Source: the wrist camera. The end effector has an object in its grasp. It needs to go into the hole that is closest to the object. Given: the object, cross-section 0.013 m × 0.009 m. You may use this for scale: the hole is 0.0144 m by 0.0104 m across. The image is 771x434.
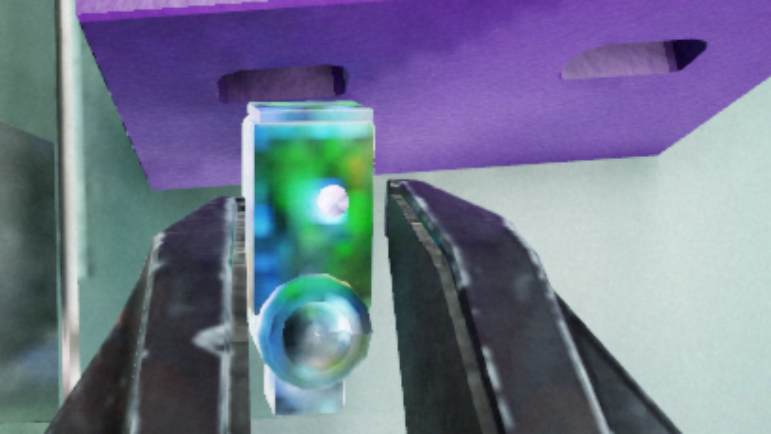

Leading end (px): [308, 105]
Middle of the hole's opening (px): [282, 84]
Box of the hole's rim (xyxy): [216, 65, 349, 102]
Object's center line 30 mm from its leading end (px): [306, 384]
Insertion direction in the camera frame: [-0.06, -0.94, 0.33]
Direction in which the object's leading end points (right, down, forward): [0.00, -1.00, -0.10]
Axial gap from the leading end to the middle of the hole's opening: 4 mm
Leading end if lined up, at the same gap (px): [285, 119]
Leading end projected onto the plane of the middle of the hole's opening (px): [305, 69]
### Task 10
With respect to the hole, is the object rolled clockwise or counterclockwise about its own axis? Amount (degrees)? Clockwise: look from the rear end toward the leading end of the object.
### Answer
Clockwise, 8 degrees
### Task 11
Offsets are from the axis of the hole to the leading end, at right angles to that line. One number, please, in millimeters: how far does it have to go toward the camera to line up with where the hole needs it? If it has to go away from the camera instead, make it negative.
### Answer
-4 mm
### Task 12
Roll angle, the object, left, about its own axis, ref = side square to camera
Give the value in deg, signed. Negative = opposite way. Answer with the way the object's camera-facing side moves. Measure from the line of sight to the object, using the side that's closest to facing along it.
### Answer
-12
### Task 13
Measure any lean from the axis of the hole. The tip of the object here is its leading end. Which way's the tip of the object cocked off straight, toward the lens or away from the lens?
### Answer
Toward
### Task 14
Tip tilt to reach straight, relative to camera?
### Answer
24° away from the camera.
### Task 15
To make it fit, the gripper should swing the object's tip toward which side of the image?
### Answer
Left
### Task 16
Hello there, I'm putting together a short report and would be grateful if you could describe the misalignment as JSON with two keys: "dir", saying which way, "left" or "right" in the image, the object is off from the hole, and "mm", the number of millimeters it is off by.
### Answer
{"dir": "right", "mm": 3}
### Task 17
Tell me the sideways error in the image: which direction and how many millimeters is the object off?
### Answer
Right, 3 mm
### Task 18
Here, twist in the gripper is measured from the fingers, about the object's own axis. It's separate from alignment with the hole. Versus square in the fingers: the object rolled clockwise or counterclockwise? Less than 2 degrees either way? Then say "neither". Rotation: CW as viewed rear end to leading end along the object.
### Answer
Clockwise
